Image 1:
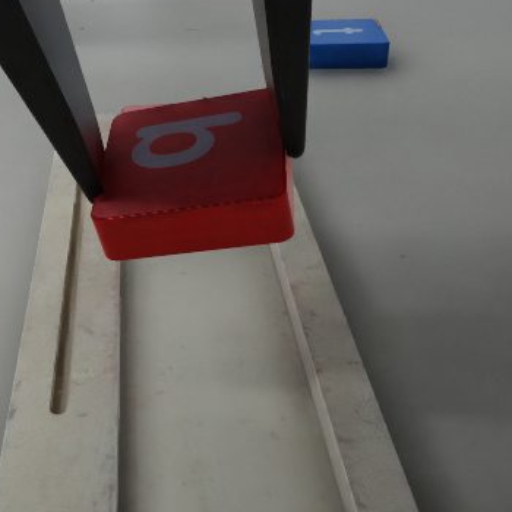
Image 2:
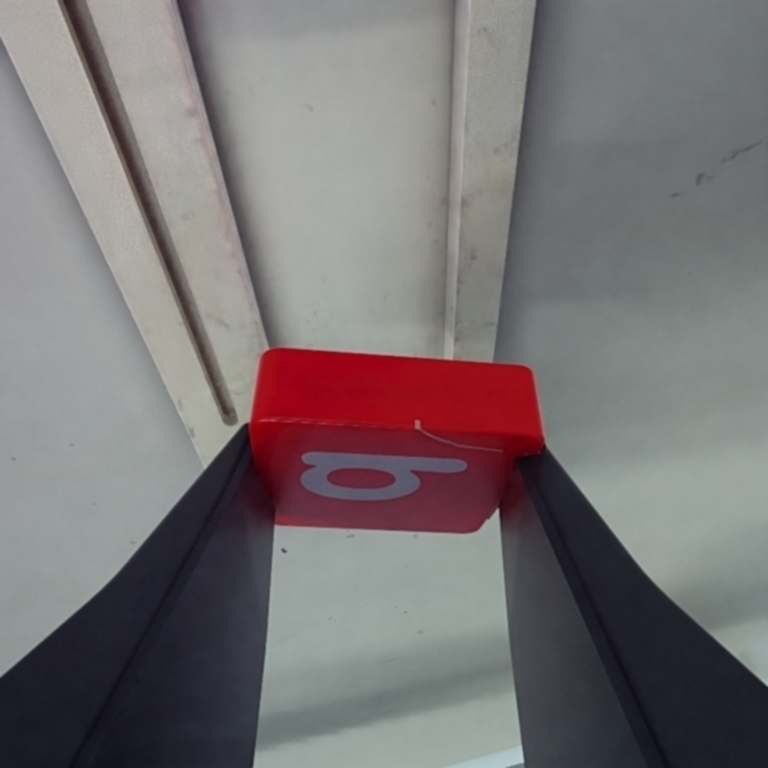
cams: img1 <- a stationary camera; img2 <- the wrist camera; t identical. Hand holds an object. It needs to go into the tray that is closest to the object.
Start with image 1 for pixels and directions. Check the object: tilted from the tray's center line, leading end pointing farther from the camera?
yes
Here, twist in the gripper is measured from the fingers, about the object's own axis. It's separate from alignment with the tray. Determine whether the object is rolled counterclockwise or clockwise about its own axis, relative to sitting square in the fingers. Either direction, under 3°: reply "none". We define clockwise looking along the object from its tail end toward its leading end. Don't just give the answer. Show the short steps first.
Across its leading end, its midline runs from (115, 204) to (293, 180)
Square in the fingers, that would run from (114, 213) to (292, 171)
So it's rolled about 9° clockwise
Answer: clockwise
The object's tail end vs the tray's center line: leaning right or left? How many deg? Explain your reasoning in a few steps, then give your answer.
Leading end at (201, 192)
10 mm back along its center line: (189, 146)
If it were straight, that would be at (202, 139)
The difference has a component of 12.7 px left
At about 6.01 px/mm, that's 12.7 / 6.01 = 2.1 mm
Its tail end leans asin(2.1 / 10) = 12° that way, so its leading end points right
Answer: left, 12°
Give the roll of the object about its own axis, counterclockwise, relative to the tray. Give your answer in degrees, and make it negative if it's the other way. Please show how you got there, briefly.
Across its leading end, its midline runs from (115, 204) to (293, 180)
Matched to the tray, that would run from (114, 212) to (292, 171)
So it's rolled about 9° clockwise
Answer: -9
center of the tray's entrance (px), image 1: (209, 328)
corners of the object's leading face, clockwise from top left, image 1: (125, 152), (292, 126), (295, 242), (103, 264)
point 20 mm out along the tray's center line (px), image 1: (211, 234)
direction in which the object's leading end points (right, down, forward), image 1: [0.30, 0.74, 0.60]
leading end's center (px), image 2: (385, 424)
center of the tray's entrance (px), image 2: (358, 297)
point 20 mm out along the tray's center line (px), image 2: (384, 379)
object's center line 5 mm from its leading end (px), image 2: (385, 458)
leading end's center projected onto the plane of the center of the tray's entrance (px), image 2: (348, 298)
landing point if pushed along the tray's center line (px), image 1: (199, 328)
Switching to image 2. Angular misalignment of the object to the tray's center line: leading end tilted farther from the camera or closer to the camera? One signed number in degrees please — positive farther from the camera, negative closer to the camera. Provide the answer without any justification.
-9
